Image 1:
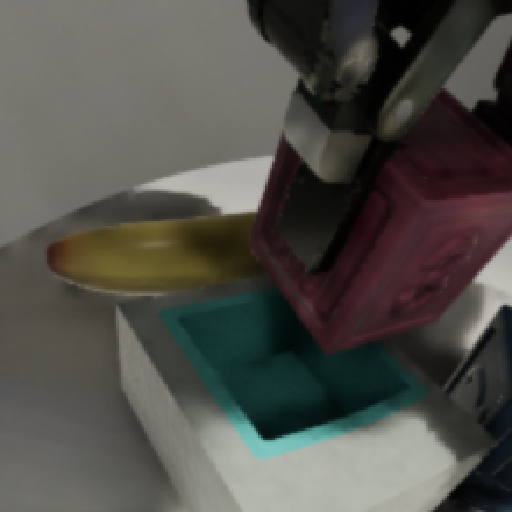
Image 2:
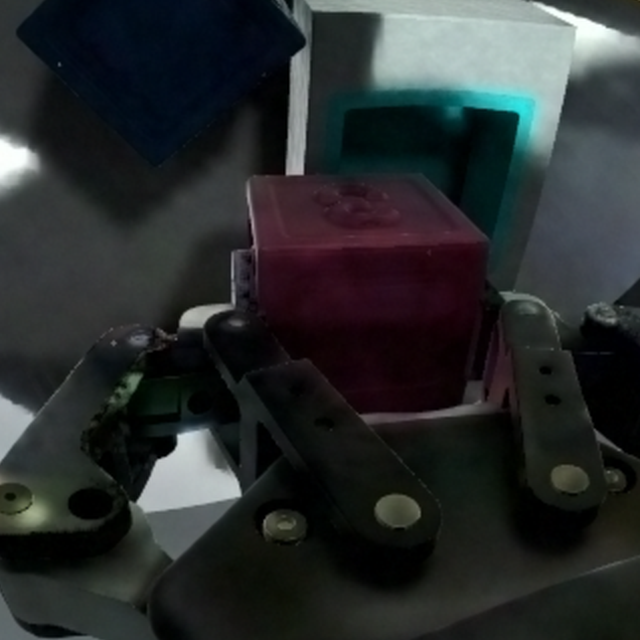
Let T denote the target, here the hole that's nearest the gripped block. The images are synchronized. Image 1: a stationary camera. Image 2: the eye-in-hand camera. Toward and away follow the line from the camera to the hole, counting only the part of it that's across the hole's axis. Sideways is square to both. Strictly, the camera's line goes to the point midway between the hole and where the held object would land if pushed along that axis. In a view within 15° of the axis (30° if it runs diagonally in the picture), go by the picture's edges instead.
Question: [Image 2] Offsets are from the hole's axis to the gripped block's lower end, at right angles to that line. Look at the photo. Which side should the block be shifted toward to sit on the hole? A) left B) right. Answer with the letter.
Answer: B
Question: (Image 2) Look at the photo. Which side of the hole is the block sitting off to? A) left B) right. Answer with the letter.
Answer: A
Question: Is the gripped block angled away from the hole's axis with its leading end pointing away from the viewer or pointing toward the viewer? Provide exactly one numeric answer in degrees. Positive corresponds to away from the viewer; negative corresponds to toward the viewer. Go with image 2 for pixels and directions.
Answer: +10
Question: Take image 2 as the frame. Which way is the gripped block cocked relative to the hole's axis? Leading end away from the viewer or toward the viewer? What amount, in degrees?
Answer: Away, 10 degrees
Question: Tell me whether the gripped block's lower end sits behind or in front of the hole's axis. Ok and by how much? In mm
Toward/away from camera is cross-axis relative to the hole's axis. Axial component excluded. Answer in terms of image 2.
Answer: Behind, 0.8 mm
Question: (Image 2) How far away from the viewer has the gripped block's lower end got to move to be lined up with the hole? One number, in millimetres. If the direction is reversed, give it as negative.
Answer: -0.8
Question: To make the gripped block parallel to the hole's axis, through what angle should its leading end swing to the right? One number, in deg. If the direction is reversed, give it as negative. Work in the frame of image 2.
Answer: +4
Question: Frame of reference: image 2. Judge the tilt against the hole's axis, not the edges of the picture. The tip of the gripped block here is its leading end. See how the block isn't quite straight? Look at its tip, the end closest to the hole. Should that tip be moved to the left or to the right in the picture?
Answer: Right
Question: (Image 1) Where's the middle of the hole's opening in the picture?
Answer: (292, 353)
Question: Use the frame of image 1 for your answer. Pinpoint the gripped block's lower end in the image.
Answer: (341, 285)
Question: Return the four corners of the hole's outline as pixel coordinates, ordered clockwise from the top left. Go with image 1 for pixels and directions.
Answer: (175, 316), (310, 289), (414, 390), (266, 446)
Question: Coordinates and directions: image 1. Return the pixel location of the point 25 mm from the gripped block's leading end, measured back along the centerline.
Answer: (376, 224)
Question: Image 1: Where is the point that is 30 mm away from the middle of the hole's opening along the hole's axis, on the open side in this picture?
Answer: (318, 270)
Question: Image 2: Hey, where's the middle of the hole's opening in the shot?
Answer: (424, 192)
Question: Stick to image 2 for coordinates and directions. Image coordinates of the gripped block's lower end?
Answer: (333, 255)
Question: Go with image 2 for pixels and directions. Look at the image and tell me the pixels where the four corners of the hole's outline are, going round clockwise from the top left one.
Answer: (345, 104), (521, 108), (485, 264), (328, 271)
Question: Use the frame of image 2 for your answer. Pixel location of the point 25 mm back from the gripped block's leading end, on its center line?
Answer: (349, 293)
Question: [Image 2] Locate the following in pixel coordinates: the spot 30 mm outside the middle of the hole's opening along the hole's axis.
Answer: (455, 246)
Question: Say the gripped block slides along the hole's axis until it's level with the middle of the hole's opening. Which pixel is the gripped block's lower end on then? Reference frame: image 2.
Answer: (328, 238)
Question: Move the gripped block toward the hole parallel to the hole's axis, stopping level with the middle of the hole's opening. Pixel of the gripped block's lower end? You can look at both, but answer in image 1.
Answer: (333, 308)
